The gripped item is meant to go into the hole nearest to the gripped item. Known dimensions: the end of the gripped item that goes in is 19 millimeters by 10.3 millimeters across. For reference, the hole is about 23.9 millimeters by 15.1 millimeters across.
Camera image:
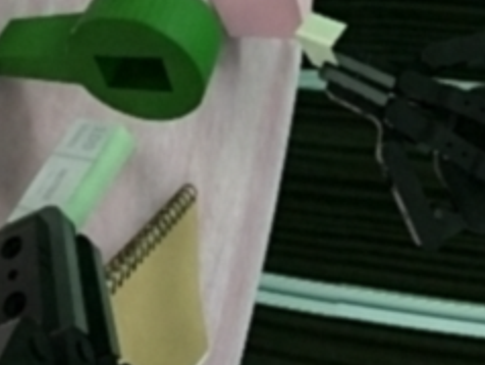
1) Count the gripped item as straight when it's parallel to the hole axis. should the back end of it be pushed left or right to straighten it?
right

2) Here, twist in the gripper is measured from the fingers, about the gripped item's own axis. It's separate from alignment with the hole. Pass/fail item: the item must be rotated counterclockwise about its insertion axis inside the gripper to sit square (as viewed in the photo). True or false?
False

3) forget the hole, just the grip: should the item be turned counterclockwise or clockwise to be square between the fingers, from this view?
clockwise

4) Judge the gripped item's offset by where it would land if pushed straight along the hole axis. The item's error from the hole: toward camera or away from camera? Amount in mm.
Away from camera, 3.3 mm.

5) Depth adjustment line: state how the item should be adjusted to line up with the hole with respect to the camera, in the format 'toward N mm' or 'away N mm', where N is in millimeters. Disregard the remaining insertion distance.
toward 3.3 mm

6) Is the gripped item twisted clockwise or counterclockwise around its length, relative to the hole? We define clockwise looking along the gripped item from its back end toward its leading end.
counterclockwise

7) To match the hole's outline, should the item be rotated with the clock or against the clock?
with

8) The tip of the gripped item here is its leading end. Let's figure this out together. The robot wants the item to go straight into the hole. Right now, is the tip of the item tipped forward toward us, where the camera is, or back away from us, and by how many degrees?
Forward toward us, 9 degrees.

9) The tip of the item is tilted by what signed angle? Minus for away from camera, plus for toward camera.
+9°
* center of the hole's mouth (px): (133, 73)
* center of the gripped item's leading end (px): (106, 130)
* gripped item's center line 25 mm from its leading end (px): (63, 198)
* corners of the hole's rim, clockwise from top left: (92, 55), (161, 58), (173, 92), (107, 88)
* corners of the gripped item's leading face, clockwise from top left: (77, 118), (120, 122), (137, 143), (94, 137)
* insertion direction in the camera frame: [0.34, -0.78, 0.52]
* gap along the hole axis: 21.3 mm
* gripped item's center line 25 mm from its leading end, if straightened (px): (74, 199)
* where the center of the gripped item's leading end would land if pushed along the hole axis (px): (130, 79)
